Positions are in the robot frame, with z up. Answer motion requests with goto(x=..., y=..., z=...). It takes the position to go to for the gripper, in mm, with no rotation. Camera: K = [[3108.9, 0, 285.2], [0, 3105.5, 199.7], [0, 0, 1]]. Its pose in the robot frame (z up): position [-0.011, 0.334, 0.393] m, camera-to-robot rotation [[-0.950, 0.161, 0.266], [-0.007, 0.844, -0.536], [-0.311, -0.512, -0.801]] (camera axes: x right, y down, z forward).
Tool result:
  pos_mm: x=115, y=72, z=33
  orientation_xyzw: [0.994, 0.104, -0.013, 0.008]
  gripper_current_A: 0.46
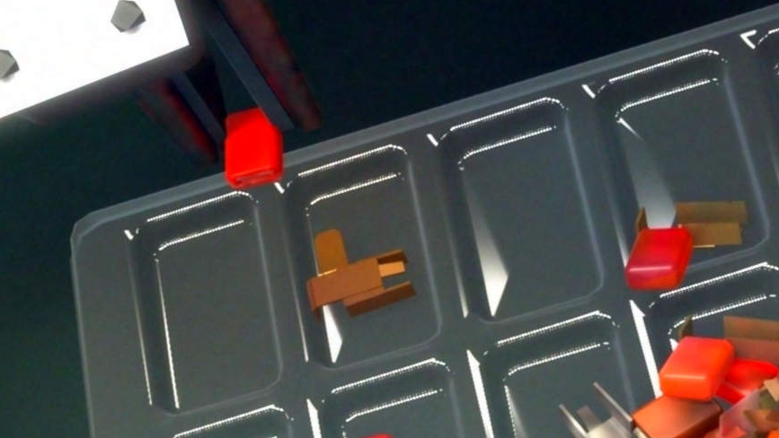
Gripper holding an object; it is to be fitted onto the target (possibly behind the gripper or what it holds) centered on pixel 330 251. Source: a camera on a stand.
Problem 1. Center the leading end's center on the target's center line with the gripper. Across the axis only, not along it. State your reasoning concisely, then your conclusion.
Now at x=115, y=72, z=33
Move by x=-2, y=1, z=0
x: 115 - 2 = 113
y: 72 + 1 = 73
z: 33 + 0 = 33
Answer: goto(x=113, y=73, z=33)
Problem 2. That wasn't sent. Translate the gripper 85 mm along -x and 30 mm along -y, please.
goto(x=30, y=42, z=33)
